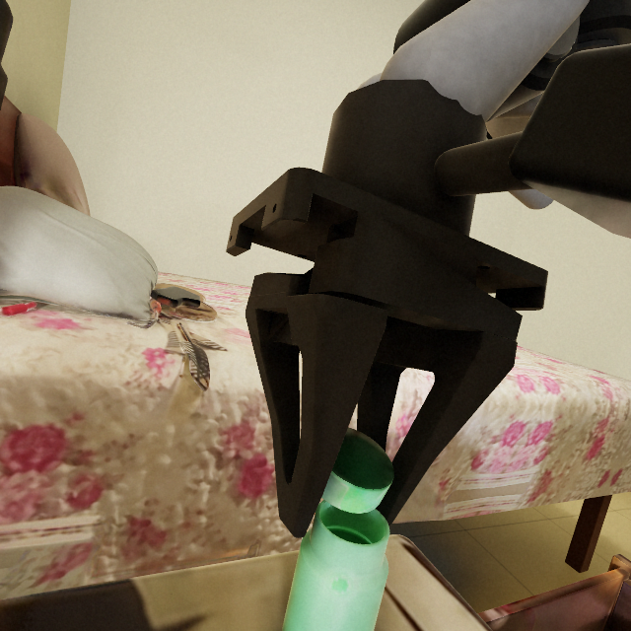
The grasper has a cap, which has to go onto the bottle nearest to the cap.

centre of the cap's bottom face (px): (342, 477)
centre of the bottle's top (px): (352, 518)
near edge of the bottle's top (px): (348, 543)
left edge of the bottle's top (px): (316, 506)
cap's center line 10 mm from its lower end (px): (353, 456)
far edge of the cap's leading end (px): (350, 453)
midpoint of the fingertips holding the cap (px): (332, 528)
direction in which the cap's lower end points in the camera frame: [-0.37, 0.87, 0.33]
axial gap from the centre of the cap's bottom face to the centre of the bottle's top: 8.3 mm
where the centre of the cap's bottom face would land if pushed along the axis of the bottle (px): (337, 499)
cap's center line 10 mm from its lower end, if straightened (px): (348, 451)

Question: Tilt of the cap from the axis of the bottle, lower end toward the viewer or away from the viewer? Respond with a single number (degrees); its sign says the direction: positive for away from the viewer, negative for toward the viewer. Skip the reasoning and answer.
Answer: 10

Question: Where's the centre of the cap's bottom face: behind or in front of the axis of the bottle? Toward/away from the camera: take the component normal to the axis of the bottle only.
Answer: behind

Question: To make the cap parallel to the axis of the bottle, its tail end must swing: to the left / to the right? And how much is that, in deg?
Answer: 13° left

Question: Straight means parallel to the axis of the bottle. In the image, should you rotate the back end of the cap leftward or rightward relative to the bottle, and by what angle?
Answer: Leftward, 13°
